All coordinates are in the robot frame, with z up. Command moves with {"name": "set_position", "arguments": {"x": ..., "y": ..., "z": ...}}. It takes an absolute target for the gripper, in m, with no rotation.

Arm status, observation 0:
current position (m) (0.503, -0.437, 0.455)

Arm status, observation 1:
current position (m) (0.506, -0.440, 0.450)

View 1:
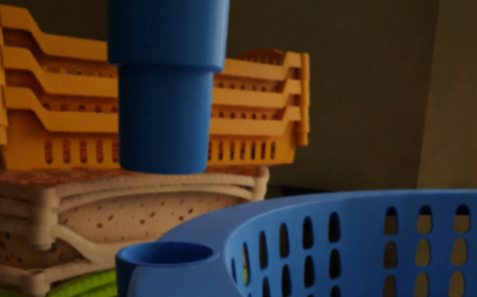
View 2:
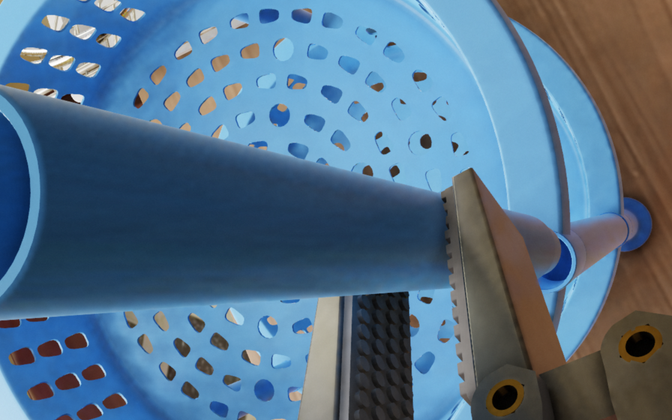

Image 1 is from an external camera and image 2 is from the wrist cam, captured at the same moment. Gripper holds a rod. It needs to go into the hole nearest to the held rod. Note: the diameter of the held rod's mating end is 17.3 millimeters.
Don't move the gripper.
{"name": "set_position", "arguments": {"x": 0.506, "y": -0.440, "z": 0.450}}
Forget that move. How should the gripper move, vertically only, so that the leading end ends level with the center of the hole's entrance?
{"name": "set_position", "arguments": {"x": 0.506, "y": -0.440, "z": 0.432}}
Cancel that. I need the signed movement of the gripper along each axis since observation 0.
(0.003, -0.003, -0.005)
